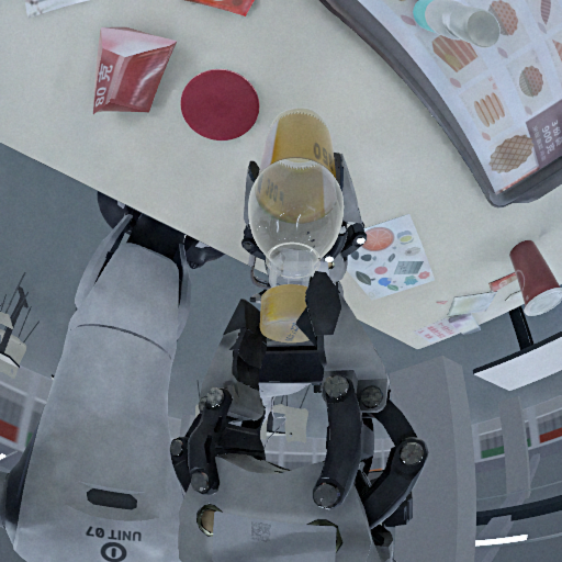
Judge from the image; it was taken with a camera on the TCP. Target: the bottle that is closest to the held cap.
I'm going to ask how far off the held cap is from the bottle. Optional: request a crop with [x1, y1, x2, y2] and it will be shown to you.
[250, 250, 360, 360]
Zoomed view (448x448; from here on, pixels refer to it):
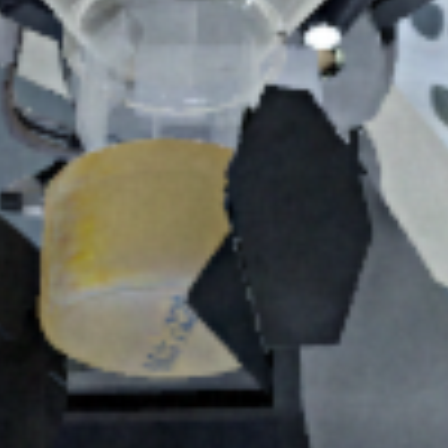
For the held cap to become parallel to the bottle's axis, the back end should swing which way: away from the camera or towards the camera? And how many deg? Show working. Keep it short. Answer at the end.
If it were straight, the held cap would be seen about 59° from end-on
It's seen about 60° from end-on
Its back end leans 60 - 59 = 1° away from the camera, so its leading end points towards the camera
Final answer: 1 degree towards
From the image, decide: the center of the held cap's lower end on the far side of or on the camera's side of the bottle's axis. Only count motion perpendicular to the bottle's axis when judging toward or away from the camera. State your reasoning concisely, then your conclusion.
Leading end at x=168, y=202, bottle at x=169, y=145
Gap along the axis ≈ 11.1 mm
Pushed straight on, it lands at x=171, y=125
Its miss has a component of 19.2 px towards the camera
Scale that way ≈ 4.47 px/mm
Offset = 19.2 / 4.47 = 4.3 mm
Final answer: camera's side
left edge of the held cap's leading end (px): x=45, y=200
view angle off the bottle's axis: 56 degrees
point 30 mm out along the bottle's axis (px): x=159, y=364
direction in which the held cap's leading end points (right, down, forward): [0.03, -0.83, 0.55]
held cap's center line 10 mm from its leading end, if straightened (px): x=164, y=278
